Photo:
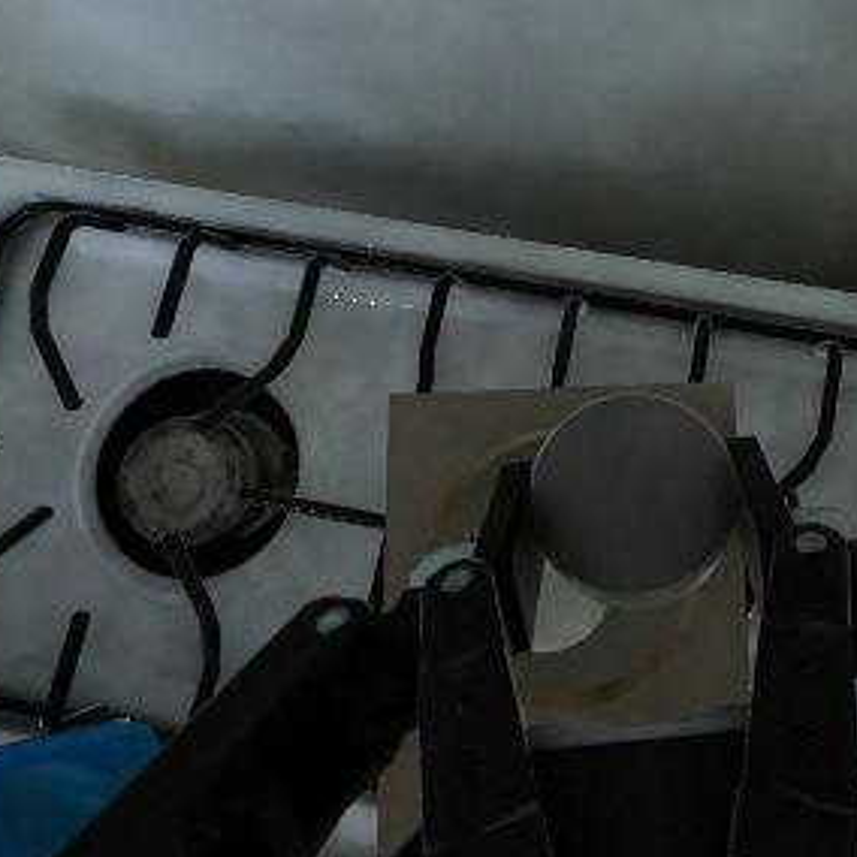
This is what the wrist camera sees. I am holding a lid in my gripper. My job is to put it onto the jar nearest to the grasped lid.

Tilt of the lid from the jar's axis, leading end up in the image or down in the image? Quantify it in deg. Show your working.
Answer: Leading end at [634, 504]
10 mm back along its center line: [632, 491]
If it were straight, that would be at [634, 509]
The difference has a component of 17.4 px up in the image
At about 4.81 px/mm, that's 17.4 / 4.81 = 3.6 mm
Its rear end leans asin(3.6 / 10) = 21° that way, so its leading end points down in the image
=> 21° down
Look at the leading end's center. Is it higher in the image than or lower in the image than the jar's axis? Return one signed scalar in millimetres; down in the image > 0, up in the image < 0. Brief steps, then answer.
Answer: Leading end at [634, 504], jar at [541, 577]
Gap along the axis ≈ 32.8 mm
Pushed straight on, it lands at [636, 492]
Its miss has a component of 84.7 px up in the image
Scale that way ≈ 3.79 px/mm
Offset = 84.7 / 3.79 = 22.3 mm
=> -22.3
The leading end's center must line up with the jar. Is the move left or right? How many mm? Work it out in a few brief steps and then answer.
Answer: Leading end at [634, 504], jar at [541, 577]
Gap along the axis ≈ 32.8 mm
Pushed straight on, it lands at [636, 492]
Its miss has a component of 94.3 px right
Scale that way ≈ 3.66 px/mm
Offset = 94.3 / 3.66 = 25.8 mm
=> 25.8 mm left
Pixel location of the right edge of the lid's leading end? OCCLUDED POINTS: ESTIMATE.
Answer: [733, 504]
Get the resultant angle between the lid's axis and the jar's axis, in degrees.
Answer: 21
